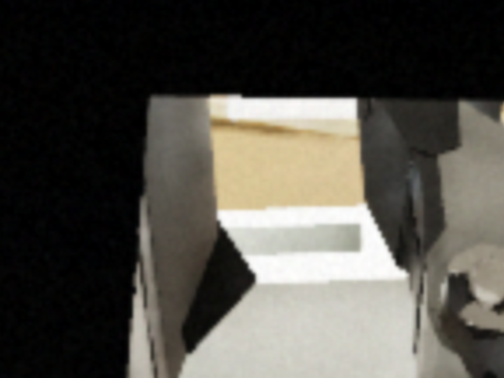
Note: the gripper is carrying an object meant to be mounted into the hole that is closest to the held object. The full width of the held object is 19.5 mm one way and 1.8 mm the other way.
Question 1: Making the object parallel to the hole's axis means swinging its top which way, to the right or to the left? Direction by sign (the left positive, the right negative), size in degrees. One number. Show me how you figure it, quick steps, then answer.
Lower end at (295, 114)
10 mm back along its center line: (295, 60)
If it were straight, that would be at (294, 61)
The difference has a component of 1.0 px to the right
At about 7.25 px/mm, that's 1.0 / 7.25 = 0.1 mm
Its top leans asin(0.1 / 10) = 1° that way, so its lower end points to the left
Answer: 1
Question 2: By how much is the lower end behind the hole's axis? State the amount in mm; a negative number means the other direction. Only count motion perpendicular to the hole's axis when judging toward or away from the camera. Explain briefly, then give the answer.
Lower end at (295, 114), hole at (289, 239)
Gap along the axis ≈ 31.8 mm
Pushed straight in, it lands at (300, 265)
Its miss has a component of 26.6 px toward the viewer
Scale that way ≈ 5.37 px/mm
Offset = 26.6 / 5.37 = 5.0 mm
Answer: -5.0
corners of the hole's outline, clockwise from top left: (216, 228), (361, 222), (363, 251), (215, 257)
